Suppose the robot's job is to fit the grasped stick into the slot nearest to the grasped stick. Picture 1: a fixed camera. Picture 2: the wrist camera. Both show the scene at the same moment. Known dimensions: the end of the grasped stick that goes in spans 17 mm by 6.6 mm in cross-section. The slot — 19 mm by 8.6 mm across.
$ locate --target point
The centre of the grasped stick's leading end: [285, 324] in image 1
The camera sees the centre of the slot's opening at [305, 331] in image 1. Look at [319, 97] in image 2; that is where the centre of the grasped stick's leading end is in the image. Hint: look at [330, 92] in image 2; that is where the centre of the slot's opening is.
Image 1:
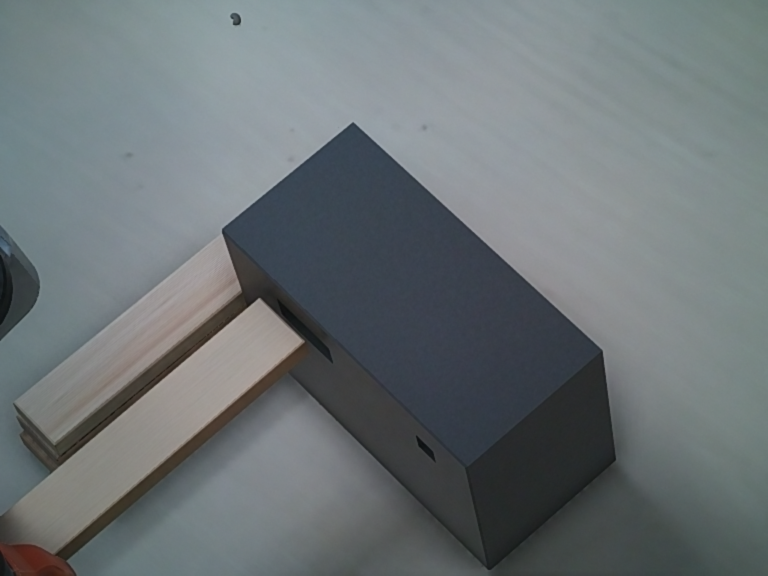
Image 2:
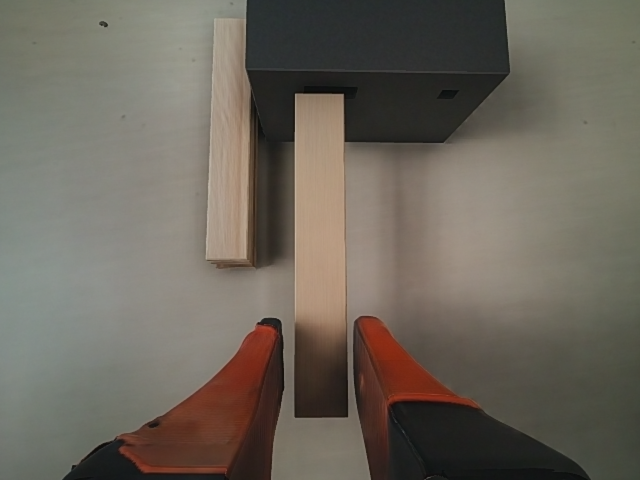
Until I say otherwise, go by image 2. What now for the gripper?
Shift the grasped stick 3.8 mm to the right and 1.8 mm further from the camera. Then slide it straight in.
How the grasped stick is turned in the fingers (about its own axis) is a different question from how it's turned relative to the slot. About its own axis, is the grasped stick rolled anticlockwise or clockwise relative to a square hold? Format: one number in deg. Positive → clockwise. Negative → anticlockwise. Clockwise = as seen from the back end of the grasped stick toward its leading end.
0
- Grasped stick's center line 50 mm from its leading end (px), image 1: [122, 462]
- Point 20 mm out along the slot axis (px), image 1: [240, 385]
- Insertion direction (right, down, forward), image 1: [0.75, -0.62, 0.24]
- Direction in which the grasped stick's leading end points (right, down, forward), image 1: [0.74, -0.63, 0.22]
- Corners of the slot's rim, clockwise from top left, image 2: [303, 86], [358, 86], [354, 99], [303, 98]
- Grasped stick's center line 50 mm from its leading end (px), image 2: [320, 238]
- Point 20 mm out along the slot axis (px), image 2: [330, 146]
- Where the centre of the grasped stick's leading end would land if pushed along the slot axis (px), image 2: [319, 90]
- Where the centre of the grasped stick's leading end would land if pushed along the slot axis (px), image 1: [293, 318]
